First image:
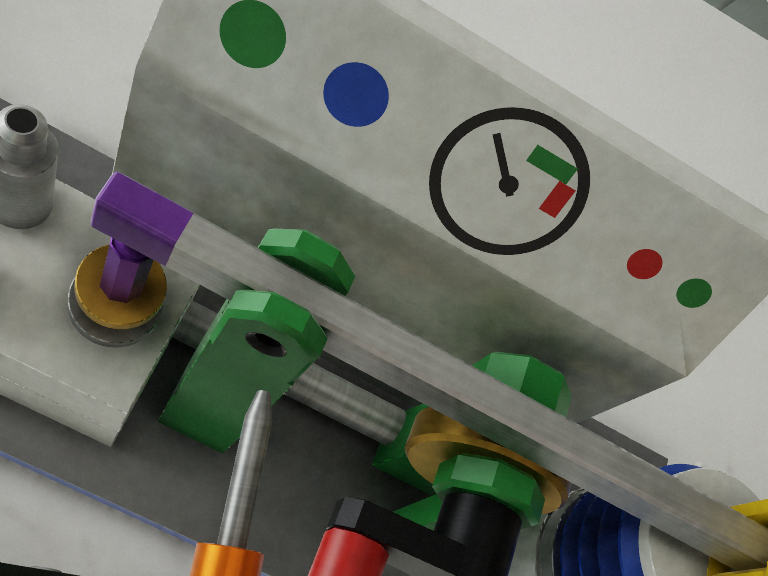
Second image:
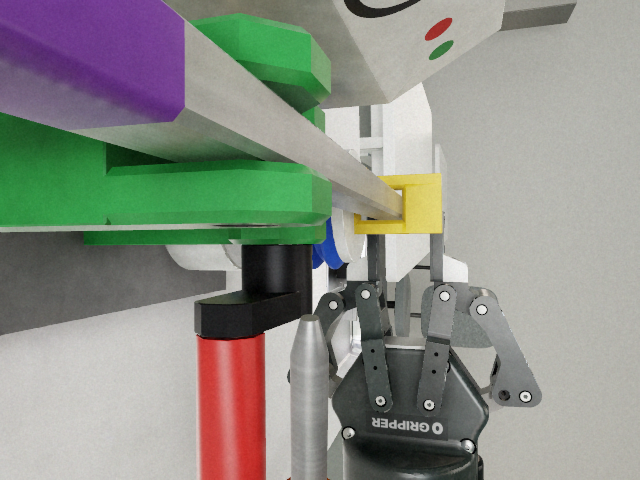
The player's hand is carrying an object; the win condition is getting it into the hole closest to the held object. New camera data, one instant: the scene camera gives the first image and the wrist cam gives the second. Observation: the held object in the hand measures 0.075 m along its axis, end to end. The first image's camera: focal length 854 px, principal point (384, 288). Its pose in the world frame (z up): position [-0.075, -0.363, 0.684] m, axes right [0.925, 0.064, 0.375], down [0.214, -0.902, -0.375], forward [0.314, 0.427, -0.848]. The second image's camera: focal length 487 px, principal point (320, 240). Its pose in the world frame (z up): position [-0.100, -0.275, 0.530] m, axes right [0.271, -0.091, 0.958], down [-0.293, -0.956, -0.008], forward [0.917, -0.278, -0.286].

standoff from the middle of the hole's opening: 13.9 mm
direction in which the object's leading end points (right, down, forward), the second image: [0.01, -0.97, -0.25]

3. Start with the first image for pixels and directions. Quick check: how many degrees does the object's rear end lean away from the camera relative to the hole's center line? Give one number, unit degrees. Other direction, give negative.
7
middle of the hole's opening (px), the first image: (265, 344)
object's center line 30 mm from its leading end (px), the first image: (234, 533)
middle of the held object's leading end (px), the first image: (264, 392)

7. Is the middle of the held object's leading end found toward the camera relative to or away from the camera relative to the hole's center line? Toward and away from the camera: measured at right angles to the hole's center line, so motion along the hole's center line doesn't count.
toward
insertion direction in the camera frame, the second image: [0.00, -1.00, 0.01]
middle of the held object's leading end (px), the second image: (309, 317)
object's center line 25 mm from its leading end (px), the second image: (309, 460)
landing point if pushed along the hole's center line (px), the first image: (289, 339)
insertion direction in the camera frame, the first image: [0.34, -0.80, 0.50]
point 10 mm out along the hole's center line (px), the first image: (247, 381)
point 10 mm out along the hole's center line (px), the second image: (245, 292)

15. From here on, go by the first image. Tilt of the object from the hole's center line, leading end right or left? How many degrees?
left, 13°

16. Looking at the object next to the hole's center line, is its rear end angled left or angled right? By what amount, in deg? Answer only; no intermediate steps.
right, 13°
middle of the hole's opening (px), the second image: (245, 225)
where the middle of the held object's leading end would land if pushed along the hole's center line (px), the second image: (309, 225)

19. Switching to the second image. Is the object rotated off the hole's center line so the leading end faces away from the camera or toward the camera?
toward
